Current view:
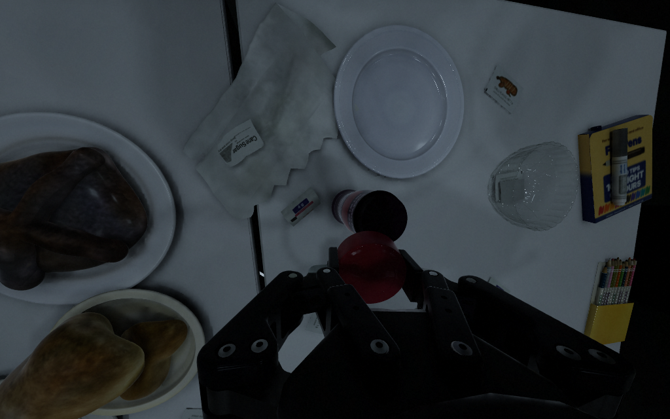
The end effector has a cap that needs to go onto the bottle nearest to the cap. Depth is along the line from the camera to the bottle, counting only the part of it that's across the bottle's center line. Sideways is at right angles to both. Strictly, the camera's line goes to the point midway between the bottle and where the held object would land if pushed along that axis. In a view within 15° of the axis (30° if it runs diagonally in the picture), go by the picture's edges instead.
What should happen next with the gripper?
Swing the cap's tail end 17 degrees up in the image and 5 degrees away from the camera, pivoting on its leading end. Move the cap 35.0 mm up in the image and 3.4 mm away from the camera. Then push it straight on.
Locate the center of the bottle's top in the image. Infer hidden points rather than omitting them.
(385, 220)
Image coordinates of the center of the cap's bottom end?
(366, 259)
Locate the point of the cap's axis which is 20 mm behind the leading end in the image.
(371, 276)
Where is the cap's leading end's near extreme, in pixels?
(340, 243)
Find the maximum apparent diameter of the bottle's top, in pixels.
50 px
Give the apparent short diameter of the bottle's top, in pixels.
45 px
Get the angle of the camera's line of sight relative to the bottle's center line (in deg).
29 degrees
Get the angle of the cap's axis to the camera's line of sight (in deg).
34 degrees
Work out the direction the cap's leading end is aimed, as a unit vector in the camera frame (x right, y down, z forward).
[0.00, -0.32, 0.95]
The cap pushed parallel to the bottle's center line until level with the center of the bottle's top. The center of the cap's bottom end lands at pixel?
(360, 254)
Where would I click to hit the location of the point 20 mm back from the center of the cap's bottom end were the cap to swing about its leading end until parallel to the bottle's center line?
(378, 270)
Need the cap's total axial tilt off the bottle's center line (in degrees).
18 degrees
